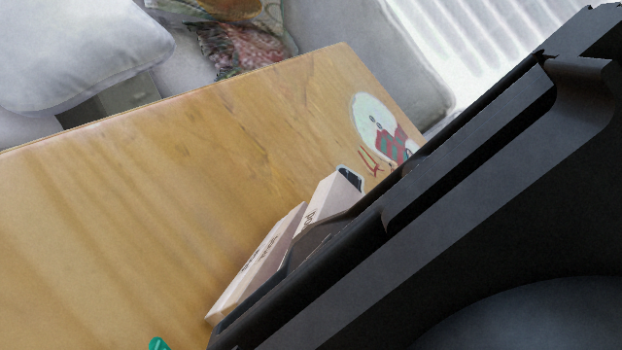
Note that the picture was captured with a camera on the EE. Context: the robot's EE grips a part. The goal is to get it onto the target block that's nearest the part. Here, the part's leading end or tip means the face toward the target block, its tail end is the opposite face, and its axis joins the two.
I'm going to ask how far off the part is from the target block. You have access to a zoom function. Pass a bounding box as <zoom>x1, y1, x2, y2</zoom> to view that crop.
<zoom>160, 80, 430, 350</zoom>
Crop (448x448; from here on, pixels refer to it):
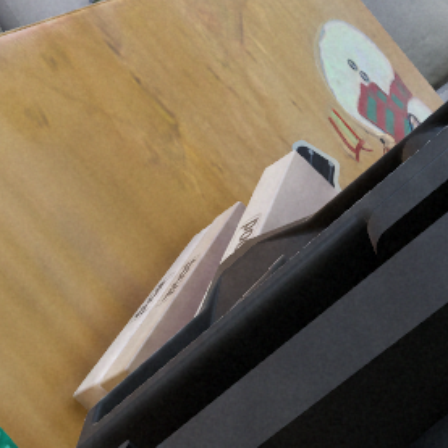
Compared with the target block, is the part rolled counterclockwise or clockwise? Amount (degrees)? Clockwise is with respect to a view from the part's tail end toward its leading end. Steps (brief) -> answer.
Across its leading end, its midline runs from (223, 252) to (285, 306)
Matched to the target block, that would run from (225, 249) to (283, 310)
So it's rolled about 7° counterclockwise
So: 7° counterclockwise
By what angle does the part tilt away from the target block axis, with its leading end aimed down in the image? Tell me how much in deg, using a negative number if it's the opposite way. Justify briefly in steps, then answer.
Leading end at (255, 280)
10 mm back along its center line: (278, 268)
If it were straight, that would be at (278, 266)
The difference has a component of 2.3 px down in the image
At about 3.74 px/mm, that's 2.3 / 3.74 = 0.6 mm
Its tail end leans asin(0.6 / 10) = 3° that way, so its leading end points up in the image
So: -3
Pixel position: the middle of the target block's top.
(220, 299)
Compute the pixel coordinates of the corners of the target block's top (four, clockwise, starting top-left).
(239, 198), (290, 249), (195, 435), (122, 369)
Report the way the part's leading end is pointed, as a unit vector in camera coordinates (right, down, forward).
[-0.64, 0.44, 0.63]
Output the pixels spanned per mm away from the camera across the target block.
2.5
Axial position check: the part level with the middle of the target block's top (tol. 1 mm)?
no
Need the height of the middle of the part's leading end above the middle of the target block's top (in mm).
16.2
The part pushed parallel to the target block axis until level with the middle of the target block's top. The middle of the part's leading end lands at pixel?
(221, 300)
